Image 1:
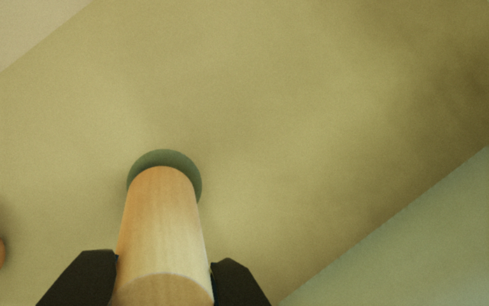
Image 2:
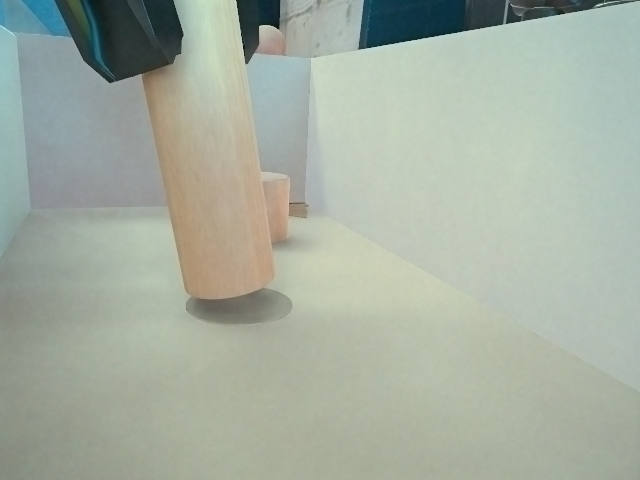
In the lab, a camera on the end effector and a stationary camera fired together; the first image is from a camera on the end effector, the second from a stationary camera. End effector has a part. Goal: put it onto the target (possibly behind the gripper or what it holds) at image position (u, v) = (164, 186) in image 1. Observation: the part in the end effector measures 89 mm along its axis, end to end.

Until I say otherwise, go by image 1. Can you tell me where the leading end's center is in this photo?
[161, 197]

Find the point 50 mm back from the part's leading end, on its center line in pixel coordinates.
[161, 251]

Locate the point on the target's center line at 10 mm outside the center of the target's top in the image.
[161, 191]

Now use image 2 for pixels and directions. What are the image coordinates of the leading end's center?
[230, 281]

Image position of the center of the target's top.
[239, 302]

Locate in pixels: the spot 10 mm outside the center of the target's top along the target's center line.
[240, 273]

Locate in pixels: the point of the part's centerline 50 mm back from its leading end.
[203, 124]

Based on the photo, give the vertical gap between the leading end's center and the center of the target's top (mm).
7 mm

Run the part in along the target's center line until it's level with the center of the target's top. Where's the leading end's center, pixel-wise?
[230, 300]

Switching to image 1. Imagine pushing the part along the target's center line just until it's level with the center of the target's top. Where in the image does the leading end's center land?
[163, 193]

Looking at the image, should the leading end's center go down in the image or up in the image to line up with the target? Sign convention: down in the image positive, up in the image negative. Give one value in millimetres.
-4

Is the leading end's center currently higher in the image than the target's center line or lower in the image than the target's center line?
Lower

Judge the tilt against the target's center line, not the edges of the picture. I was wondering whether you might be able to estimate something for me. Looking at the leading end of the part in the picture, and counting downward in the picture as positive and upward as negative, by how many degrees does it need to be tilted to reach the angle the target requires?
+8°

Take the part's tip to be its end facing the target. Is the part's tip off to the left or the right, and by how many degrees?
The left, 6°
